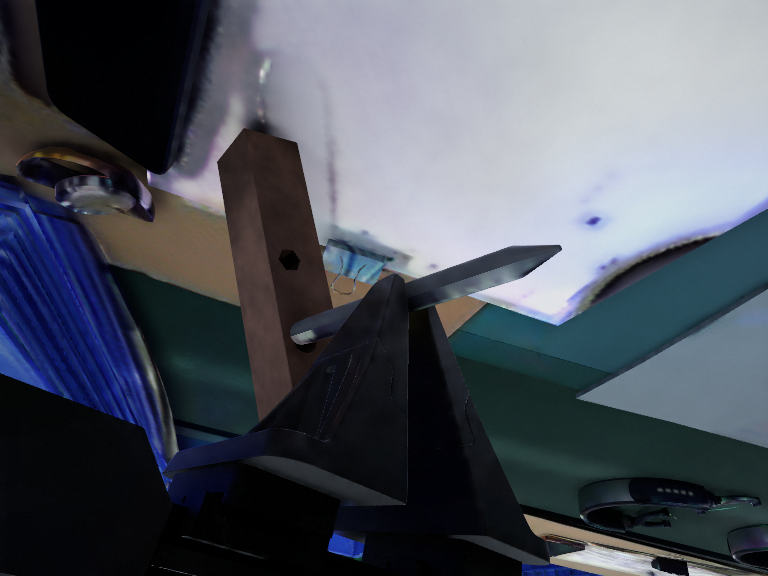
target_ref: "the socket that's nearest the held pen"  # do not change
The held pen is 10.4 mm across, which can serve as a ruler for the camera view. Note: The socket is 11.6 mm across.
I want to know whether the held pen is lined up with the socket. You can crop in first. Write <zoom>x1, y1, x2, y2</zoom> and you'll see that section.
<zoom>240, 270, 340, 370</zoom>
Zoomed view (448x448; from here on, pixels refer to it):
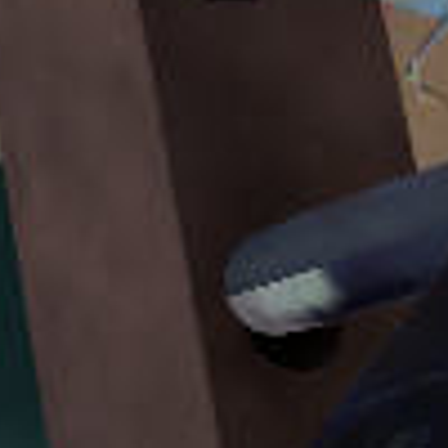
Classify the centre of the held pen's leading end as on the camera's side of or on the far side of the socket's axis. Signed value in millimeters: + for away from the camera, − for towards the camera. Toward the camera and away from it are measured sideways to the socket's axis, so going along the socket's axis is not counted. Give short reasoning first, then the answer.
Leading end at [263, 285], socket at [293, 313]
Gap along the axis ≈ 0.7 mm
Pushed straight in, it lands at [260, 287]
Its miss has a component of 17.5 px towards the camera
Scale that way ≈ 8.67 px/mm
Offset = 17.5 / 8.67 = 2.0 mm
=> -2.0
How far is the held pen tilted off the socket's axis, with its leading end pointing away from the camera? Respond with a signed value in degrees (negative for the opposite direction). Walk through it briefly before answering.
If it were straight, the held pen would be seen about 37° from end-on
It's seen about 31° from end-on
Its tail end leans 37 - 31 = 6° towards the camera, so its leading end points away from the camera
=> 6
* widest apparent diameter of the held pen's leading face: 101 px
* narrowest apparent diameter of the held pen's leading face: 87 px
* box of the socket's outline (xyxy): [240, 254, 344, 372]
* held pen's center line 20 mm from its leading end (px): [379, 247]
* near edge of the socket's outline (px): [248, 337]
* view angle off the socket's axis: 37°
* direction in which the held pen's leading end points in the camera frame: [-0.63, 0.24, 0.74]
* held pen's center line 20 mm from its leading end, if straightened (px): [386, 218]
